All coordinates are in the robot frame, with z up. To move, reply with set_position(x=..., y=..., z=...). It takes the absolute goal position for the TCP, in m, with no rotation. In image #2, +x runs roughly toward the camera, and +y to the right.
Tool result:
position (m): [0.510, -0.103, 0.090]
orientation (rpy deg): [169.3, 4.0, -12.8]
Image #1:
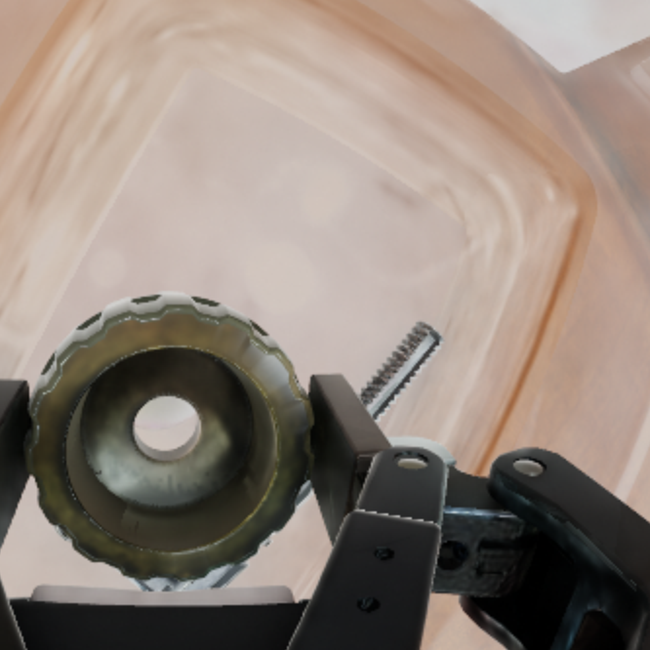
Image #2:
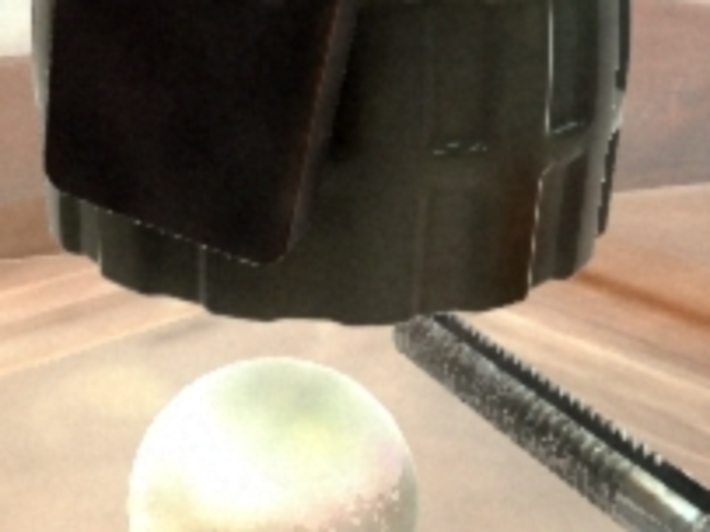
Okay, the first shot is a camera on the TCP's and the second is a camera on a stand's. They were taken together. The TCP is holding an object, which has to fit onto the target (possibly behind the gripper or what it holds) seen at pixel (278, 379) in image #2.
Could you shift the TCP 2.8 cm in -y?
set_position(x=0.510, y=-0.131, z=0.090)
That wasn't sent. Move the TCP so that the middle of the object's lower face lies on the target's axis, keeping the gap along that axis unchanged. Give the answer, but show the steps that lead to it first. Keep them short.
Now at [0.510, -0.103, 0.090]
Move by [0.000, -0.005, 0.000]
x: 0.510 + 0.000 = 0.510
y: -0.103 - 0.005 = -0.108
z: 0.090 + 0.000 = 0.090
So: set_position(x=0.510, y=-0.108, z=0.090)
